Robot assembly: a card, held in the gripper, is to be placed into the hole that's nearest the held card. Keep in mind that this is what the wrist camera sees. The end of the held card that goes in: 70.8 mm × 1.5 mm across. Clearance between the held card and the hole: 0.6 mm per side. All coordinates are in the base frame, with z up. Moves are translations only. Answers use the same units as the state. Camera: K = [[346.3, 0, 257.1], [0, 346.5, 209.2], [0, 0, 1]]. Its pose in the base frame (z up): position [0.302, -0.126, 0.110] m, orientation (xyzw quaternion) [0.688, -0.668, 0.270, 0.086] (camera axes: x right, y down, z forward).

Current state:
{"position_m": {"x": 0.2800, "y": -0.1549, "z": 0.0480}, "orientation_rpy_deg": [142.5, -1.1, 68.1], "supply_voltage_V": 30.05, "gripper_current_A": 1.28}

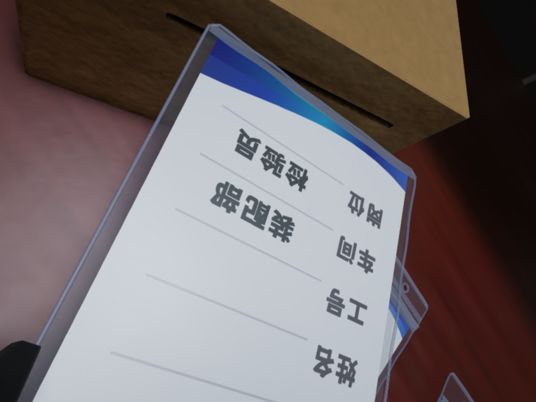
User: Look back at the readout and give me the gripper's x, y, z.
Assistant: {"x": 0.2800, "y": -0.1549, "z": 0.0480}
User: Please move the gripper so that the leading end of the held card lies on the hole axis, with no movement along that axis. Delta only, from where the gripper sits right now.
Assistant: {"x": 0.0012, "y": 0.0074, "z": -0.0040}
